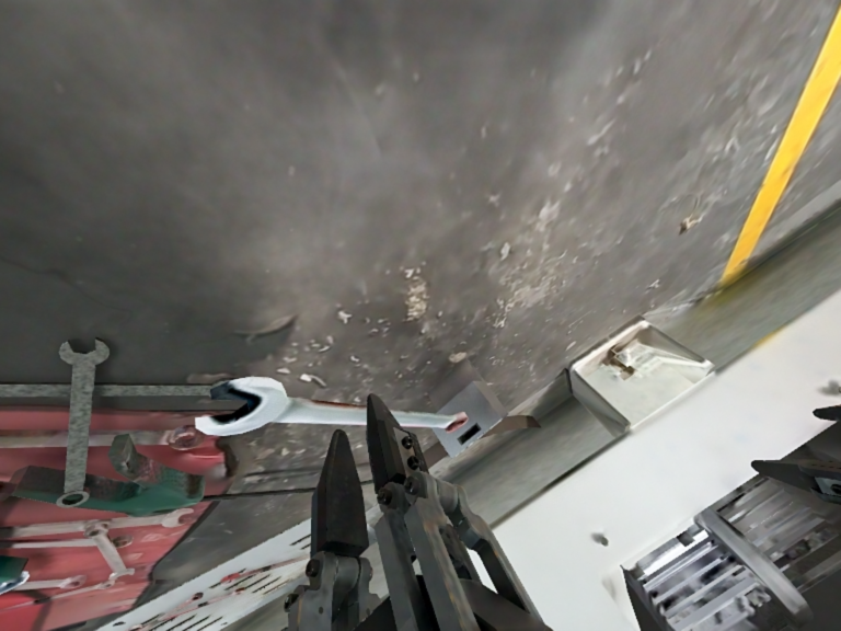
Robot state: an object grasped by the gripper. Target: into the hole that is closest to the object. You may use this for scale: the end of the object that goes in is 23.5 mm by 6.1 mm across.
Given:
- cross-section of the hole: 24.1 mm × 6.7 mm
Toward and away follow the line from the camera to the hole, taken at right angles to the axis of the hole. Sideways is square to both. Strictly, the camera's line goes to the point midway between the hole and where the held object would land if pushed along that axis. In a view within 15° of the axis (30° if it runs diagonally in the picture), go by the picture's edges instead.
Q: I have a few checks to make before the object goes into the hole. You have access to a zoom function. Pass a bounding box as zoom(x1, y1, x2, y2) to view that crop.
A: zoom(410, 360, 520, 470)
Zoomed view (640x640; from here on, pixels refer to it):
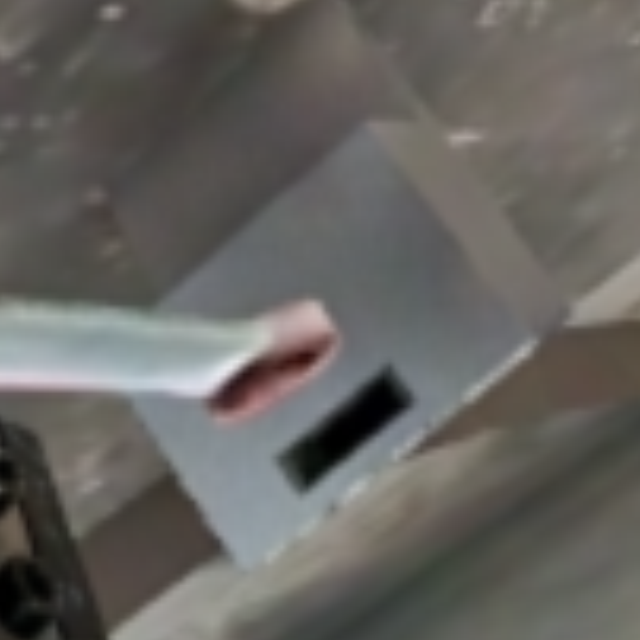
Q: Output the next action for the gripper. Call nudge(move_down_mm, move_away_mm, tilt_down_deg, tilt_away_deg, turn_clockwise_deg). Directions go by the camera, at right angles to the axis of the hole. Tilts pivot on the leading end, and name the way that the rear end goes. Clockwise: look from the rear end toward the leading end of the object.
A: nudge(12.6, 10.0, 10, -2, 0)
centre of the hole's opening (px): (344, 430)
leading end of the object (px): (297, 364)
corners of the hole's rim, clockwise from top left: (284, 454), (382, 373), (406, 406), (307, 488)
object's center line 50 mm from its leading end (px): (148, 354)
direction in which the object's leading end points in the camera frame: [0.53, 0.31, 0.79]
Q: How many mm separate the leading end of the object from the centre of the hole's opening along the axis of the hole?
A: Can't tell exactly from this far: roughly 4 to 39 mm. A closer look would help.
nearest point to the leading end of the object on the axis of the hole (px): (280, 466)
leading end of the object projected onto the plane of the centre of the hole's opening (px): (359, 338)
